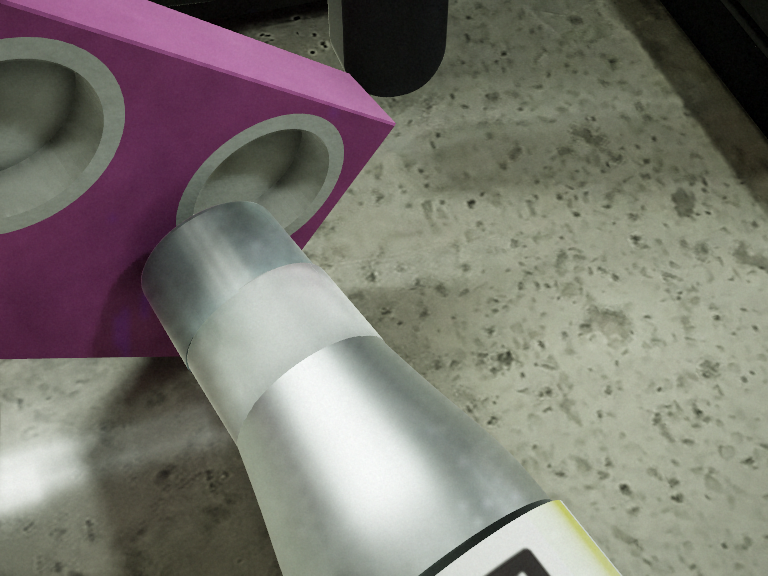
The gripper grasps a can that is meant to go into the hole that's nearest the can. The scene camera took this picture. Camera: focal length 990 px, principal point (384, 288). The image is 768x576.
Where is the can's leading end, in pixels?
(206, 251)
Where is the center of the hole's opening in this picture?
(263, 191)
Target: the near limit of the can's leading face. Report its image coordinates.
(178, 220)
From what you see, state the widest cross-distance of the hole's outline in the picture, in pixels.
156 px
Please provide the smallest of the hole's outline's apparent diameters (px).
91 px
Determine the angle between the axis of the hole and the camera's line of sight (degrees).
55.0°
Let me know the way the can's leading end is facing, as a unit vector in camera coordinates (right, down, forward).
[-0.58, -0.72, 0.39]
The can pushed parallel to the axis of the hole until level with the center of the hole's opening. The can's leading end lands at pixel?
(189, 227)
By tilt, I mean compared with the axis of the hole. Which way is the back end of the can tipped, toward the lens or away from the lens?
Away from the lens
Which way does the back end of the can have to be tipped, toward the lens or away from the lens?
Toward the lens
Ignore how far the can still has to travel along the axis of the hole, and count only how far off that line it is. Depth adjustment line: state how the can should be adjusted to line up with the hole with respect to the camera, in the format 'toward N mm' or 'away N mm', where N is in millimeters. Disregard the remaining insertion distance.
away 5.9 mm
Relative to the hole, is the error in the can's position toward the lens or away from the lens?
Toward the lens
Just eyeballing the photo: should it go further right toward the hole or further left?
It should go further right.
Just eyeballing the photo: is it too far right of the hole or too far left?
It's too far left.
